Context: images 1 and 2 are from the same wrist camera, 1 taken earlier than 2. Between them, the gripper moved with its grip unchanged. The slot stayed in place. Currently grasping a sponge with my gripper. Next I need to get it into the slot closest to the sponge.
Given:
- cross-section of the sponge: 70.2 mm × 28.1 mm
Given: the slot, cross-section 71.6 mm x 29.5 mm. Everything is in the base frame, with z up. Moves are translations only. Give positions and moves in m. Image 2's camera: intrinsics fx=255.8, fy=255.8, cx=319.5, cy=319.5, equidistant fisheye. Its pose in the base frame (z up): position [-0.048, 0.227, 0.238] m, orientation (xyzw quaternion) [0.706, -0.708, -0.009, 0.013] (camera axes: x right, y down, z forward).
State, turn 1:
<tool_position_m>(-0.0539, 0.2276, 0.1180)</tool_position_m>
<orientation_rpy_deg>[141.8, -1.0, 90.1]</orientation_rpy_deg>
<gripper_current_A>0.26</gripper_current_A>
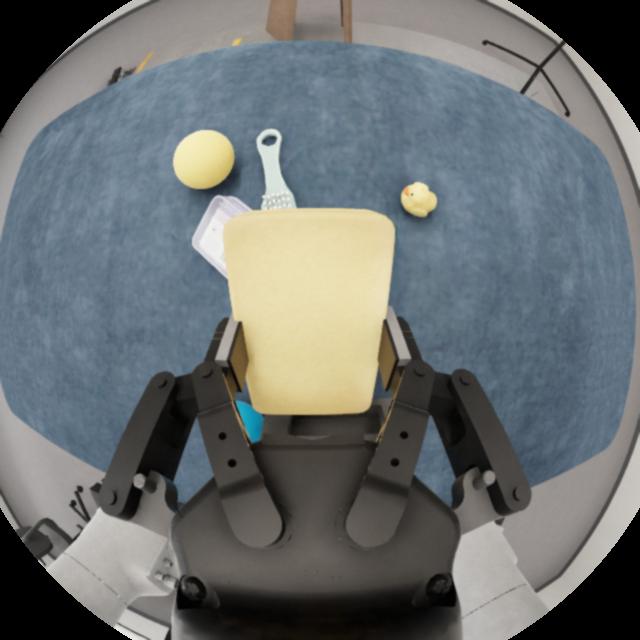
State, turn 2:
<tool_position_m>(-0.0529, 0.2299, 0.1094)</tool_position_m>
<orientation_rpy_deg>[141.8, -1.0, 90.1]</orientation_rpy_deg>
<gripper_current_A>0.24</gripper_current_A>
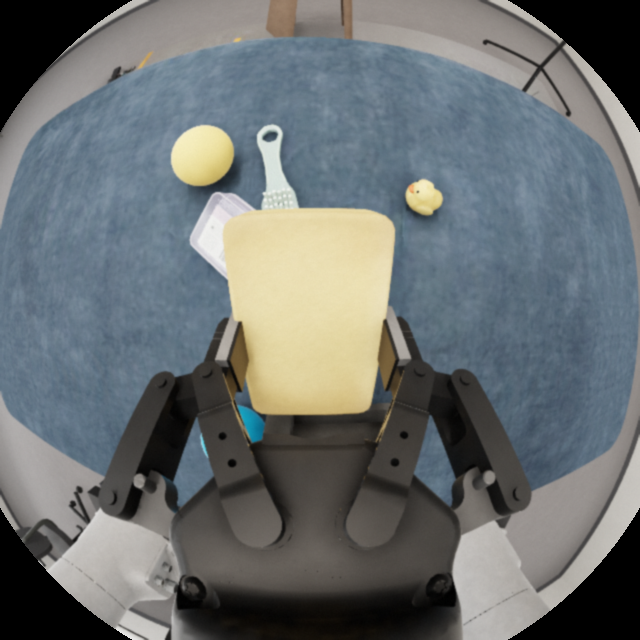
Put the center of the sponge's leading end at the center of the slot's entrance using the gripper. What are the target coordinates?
(-0.0779, 0.2095, 0.0973)
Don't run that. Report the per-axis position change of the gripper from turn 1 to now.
(0.0010, 0.0023, -0.0086)
